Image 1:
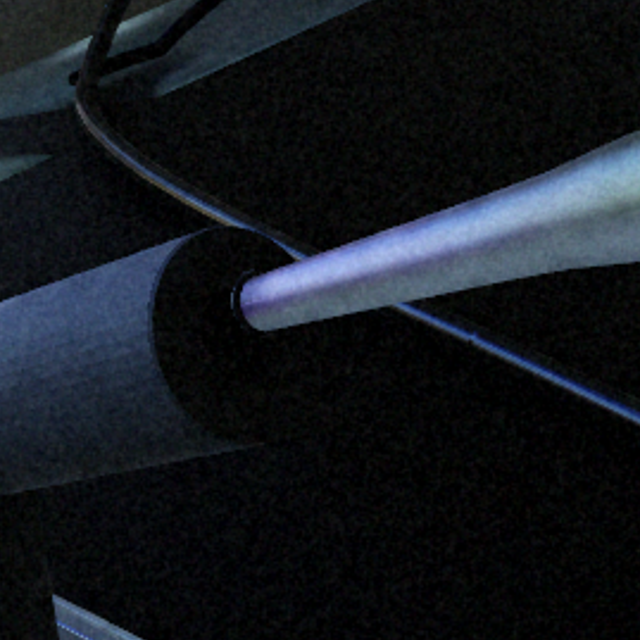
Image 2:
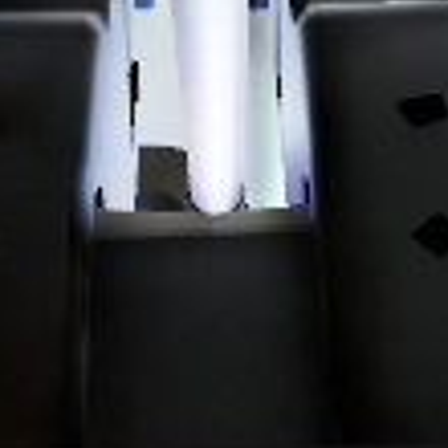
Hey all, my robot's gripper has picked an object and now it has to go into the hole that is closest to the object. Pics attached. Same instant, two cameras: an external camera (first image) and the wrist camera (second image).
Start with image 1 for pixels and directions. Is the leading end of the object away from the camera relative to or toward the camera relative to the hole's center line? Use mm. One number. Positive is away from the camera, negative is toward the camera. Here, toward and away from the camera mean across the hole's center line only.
-7
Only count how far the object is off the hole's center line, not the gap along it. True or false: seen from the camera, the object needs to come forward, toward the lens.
False
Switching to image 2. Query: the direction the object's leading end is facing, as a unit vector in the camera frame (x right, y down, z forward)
[-0.02, 0.69, 0.72]
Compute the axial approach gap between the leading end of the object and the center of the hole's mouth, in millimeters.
12 mm
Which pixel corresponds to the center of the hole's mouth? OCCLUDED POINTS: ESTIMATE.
(148, 232)
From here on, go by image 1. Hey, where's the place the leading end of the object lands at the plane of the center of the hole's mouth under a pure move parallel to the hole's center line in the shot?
(179, 326)
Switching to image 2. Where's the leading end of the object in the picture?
(216, 197)
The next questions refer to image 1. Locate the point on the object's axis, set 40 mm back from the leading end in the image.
(598, 209)
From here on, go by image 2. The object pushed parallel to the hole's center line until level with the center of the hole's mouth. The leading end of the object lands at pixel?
(214, 260)
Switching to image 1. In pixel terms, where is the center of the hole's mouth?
(242, 334)
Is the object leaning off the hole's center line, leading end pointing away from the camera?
No
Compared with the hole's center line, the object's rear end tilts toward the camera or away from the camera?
Away
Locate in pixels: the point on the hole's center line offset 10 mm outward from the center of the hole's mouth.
(307, 316)
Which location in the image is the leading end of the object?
(255, 304)
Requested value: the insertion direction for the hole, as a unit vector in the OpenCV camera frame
[-0.54, 0.13, 0.83]
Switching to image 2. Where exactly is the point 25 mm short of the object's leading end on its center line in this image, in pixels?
(211, 48)
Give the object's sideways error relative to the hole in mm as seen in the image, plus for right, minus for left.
+7 mm
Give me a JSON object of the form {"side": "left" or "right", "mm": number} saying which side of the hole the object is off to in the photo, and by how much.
{"side": "right", "mm": 7}
